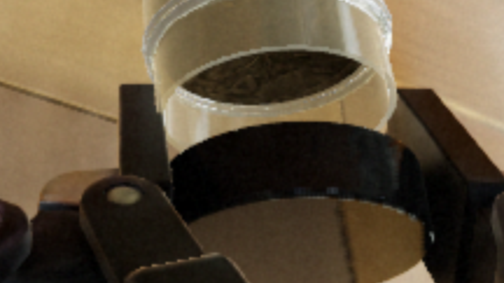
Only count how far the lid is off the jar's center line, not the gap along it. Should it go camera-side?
Yes.
